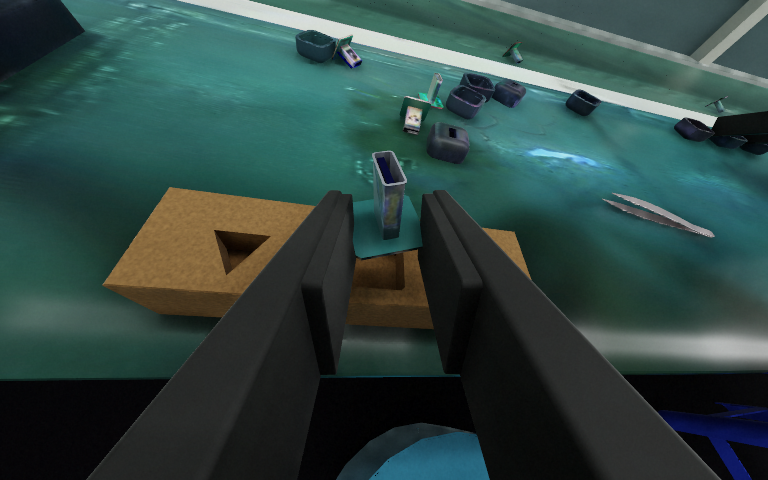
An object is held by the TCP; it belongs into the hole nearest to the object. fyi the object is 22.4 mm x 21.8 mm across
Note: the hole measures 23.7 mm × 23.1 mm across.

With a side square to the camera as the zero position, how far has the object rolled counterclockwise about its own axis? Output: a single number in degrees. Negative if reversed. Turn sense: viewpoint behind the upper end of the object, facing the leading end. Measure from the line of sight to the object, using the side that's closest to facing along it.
16
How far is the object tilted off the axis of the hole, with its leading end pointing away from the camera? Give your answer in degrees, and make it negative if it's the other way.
-2
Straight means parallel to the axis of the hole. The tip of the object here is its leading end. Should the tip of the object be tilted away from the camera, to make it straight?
Yes
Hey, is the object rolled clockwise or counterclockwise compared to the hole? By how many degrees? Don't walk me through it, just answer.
Counterclockwise, 14°
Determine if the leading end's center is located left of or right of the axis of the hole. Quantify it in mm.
Left, 0.5 mm
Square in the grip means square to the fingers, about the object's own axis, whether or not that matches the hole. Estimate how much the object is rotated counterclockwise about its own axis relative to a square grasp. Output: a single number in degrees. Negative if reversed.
14
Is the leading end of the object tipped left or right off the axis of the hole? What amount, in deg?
Right, 11°
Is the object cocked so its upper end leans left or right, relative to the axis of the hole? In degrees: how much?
Left, 11°
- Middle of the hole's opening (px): (375, 259)
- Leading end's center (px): (384, 228)
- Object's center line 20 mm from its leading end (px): (386, 176)
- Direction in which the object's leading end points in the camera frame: [-0.02, 0.61, 0.79]
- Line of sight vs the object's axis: 40°
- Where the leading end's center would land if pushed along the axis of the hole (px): (373, 260)
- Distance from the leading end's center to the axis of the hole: 0.7 mm
